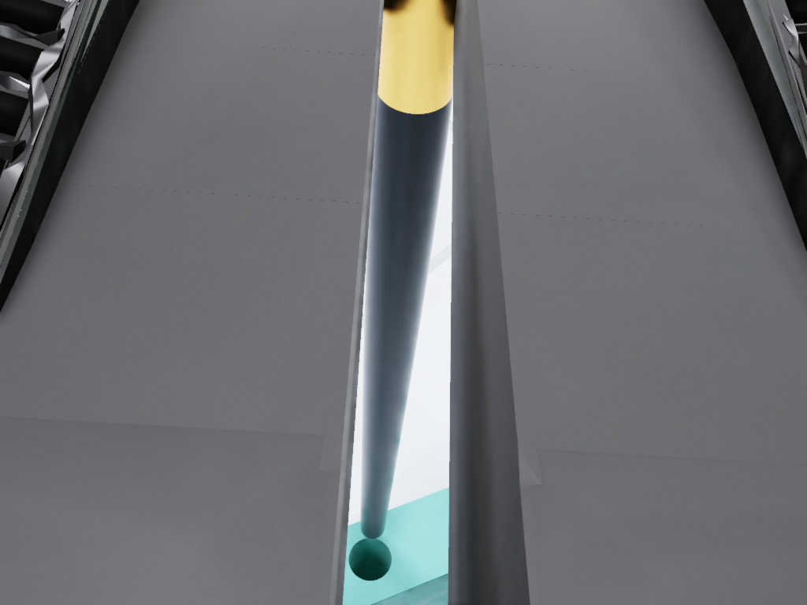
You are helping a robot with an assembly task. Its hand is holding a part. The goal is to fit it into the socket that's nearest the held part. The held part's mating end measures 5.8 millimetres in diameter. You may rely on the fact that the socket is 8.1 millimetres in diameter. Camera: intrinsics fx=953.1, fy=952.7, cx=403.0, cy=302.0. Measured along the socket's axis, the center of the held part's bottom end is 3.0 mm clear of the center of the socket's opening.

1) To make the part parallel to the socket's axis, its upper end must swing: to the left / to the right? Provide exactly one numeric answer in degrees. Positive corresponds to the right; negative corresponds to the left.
1

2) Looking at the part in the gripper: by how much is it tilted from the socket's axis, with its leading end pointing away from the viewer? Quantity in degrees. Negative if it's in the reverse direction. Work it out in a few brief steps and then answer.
If it were straight, the part would be seen about 17° from end-on
It's seen about 22° from end-on
Its upper end leans 22 - 17 = 5° away from the viewer, so its leading end points toward the viewer
=> -5

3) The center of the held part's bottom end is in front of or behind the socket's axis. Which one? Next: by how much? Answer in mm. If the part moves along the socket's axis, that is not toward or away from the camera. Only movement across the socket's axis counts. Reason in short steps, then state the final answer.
Leading end at (372, 531), socket at (370, 559)
Gap along the axis ≈ 3.0 mm
Pushed straight in, it lands at (371, 536)
Its miss has a component of 22.9 px away from the viewer
Scale that way ≈ 5.23 px/mm
Offset = 22.9 / 5.23 = 4.4 mm
=> 4.4 mm behind

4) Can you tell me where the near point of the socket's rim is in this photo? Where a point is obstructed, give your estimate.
(367, 580)

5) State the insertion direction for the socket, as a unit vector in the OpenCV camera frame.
[-0.07, 0.51, 0.86]

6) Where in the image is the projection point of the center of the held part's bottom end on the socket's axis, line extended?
(370, 554)
